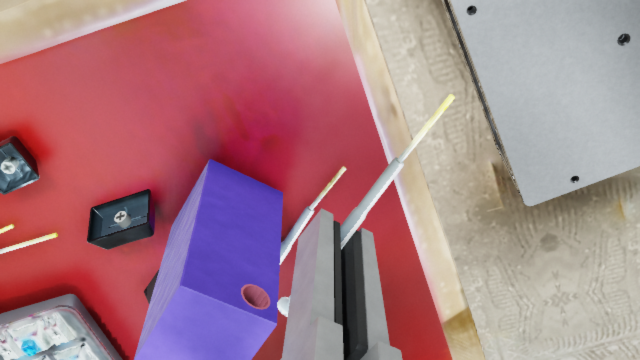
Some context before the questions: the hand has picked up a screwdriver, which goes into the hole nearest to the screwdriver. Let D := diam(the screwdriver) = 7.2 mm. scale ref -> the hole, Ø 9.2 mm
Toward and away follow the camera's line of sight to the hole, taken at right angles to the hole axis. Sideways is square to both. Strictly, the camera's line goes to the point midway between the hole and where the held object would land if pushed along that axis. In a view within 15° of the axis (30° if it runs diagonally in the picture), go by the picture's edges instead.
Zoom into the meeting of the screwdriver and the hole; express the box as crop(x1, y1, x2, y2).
crop(230, 230, 360, 360)
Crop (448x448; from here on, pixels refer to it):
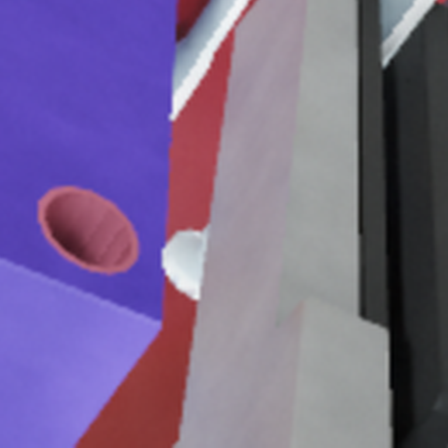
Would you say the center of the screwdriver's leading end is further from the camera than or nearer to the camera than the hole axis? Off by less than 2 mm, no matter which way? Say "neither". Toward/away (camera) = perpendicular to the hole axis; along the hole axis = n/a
Nearer
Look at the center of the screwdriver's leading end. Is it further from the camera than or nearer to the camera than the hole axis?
Nearer
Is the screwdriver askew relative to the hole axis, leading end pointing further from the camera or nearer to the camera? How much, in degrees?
Nearer, 1 degree
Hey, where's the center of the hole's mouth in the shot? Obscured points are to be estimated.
[88, 229]
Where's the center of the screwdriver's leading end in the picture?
[193, 274]
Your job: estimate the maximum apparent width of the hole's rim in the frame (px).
98 px
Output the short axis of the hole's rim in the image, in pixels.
60 px
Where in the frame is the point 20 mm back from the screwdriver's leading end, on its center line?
[308, 126]
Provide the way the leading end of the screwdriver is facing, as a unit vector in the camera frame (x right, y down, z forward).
[-0.52, 0.73, 0.44]
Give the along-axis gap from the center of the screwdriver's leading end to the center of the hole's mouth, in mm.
6.0 mm
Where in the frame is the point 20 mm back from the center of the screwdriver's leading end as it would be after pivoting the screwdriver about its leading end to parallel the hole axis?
[303, 125]
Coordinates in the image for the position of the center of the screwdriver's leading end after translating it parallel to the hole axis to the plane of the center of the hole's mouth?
[162, 316]
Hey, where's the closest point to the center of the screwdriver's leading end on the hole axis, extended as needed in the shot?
[118, 186]
